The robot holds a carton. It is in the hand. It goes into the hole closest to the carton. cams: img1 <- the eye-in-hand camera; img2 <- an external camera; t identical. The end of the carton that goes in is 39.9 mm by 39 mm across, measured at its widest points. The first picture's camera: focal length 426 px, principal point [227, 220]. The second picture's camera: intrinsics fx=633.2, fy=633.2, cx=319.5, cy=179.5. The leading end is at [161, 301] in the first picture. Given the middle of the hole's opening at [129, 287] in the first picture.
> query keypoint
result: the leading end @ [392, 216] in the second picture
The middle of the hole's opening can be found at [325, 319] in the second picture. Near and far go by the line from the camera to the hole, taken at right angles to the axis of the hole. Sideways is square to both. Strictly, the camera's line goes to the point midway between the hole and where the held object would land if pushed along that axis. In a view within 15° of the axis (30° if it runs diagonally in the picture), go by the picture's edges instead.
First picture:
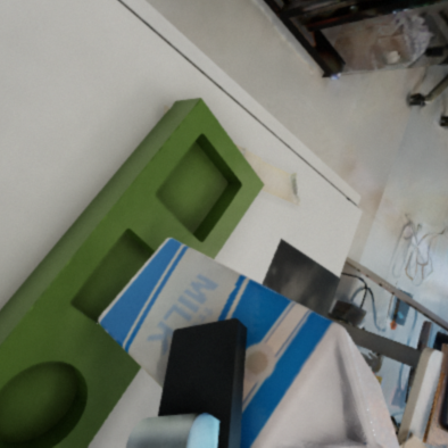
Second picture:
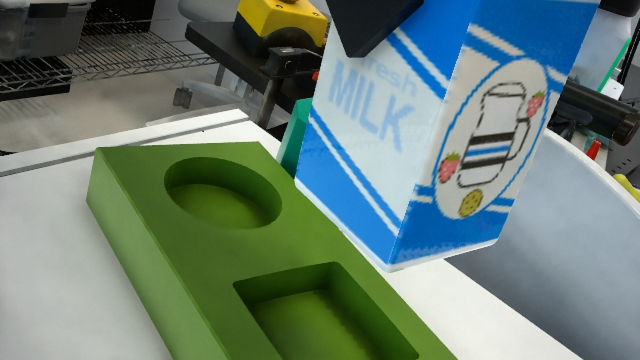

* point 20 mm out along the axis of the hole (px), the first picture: [152, 299]
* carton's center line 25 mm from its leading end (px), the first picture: [199, 329]
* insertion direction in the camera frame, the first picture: [-0.66, -0.14, 0.74]
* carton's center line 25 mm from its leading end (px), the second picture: [421, 128]
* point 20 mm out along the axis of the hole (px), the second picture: [351, 265]
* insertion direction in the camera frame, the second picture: [-0.33, 0.81, 0.48]
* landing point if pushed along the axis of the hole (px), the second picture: [344, 314]
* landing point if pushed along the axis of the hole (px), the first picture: [119, 279]
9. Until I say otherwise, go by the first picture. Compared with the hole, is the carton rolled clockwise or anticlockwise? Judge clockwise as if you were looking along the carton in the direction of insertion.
clockwise
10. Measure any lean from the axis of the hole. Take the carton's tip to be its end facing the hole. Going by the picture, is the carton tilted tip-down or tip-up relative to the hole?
tip-up
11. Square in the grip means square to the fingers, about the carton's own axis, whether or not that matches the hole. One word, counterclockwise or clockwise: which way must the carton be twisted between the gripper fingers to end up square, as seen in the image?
counterclockwise
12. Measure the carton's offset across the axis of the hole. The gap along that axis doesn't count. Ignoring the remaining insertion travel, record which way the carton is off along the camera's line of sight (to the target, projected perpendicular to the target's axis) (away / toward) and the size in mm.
Toward, 6.9 mm
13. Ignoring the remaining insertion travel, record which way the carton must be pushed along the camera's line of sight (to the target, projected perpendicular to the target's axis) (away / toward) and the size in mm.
Away, 6.9 mm
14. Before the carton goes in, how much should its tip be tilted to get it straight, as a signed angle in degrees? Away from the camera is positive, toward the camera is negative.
+3°
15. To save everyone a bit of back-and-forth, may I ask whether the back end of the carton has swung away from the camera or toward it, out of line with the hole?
Away
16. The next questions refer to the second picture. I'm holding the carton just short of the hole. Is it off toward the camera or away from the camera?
It's off away from the camera.
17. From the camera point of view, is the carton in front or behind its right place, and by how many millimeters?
Behind, 5.7 mm
